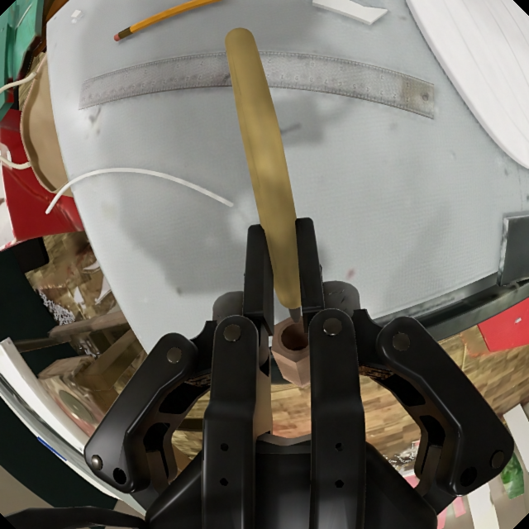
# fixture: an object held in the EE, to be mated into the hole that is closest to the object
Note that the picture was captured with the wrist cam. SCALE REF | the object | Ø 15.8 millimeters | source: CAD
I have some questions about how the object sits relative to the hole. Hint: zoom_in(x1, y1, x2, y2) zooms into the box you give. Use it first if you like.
zoom_in(220, 260, 360, 400)
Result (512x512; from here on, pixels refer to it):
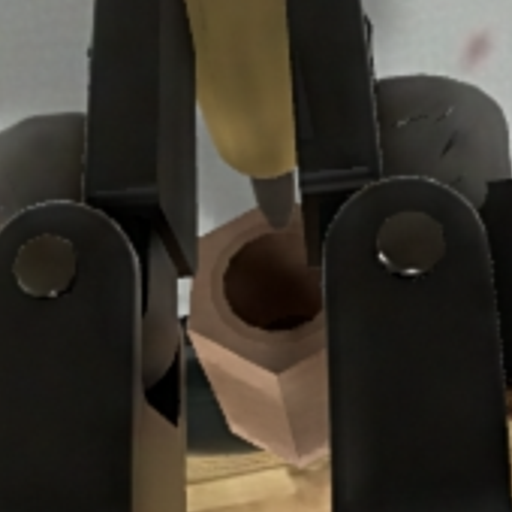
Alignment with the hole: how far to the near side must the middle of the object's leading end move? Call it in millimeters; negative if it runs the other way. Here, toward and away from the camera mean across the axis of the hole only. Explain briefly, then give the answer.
Leading end at (279,220), hole at (278,280)
Gap along the axis ≈ 3.6 mm
Pushed straight in, it lands at (281,231)
Its miss has a component of 47.0 px to the far side
Scale that way ≈ 5.79 px/mm
Offset = 47.0 / 5.79 = 8.1 mm
Final answer: +8.1
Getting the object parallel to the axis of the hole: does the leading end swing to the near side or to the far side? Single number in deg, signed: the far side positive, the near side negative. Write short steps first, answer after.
If it were straight, the object would be seen about 30° from end-on
It's seen about 35° from end-on
Its rear end leans 35 - 30 = 5° to the far side, so its leading end points to the near side
Final answer: +5
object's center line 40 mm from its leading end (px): (245,26)
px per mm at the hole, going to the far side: 6.0
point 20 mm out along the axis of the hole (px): (264,213)
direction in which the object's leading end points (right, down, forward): [0.19, 0.73, 0.65]
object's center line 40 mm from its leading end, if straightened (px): (246,46)
